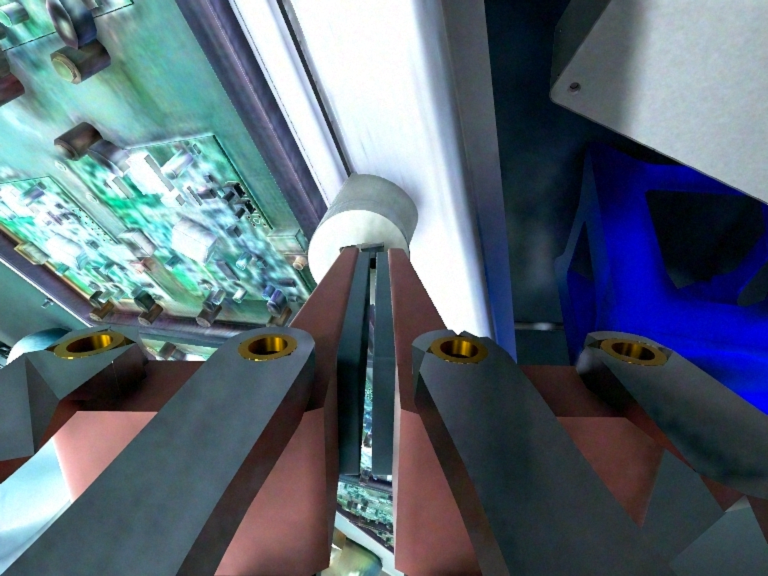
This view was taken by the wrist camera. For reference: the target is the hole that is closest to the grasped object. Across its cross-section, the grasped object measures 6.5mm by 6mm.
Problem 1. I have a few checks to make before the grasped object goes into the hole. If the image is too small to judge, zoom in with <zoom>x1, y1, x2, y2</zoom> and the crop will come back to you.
<zoom>330, 190, 460, 320</zoom>
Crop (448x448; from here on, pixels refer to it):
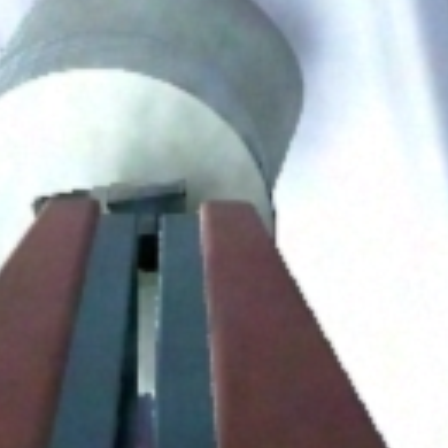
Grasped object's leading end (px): (151, 214)
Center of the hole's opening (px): (100, 241)
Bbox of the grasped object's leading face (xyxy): [108, 178, 194, 250]
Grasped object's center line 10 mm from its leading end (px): (149, 250)
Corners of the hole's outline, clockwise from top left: (30, 198), (148, 177), (169, 283), (54, 302)
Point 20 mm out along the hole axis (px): (86, 332)
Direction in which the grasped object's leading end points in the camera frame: [-0.01, -0.36, 0.93]
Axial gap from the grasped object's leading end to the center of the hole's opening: 1 mm
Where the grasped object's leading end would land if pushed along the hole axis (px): (151, 210)

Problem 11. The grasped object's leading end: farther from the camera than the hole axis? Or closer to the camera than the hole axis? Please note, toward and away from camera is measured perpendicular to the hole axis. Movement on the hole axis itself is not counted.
Closer

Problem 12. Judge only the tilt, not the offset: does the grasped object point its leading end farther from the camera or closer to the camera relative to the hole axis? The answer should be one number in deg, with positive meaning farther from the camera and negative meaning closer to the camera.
2
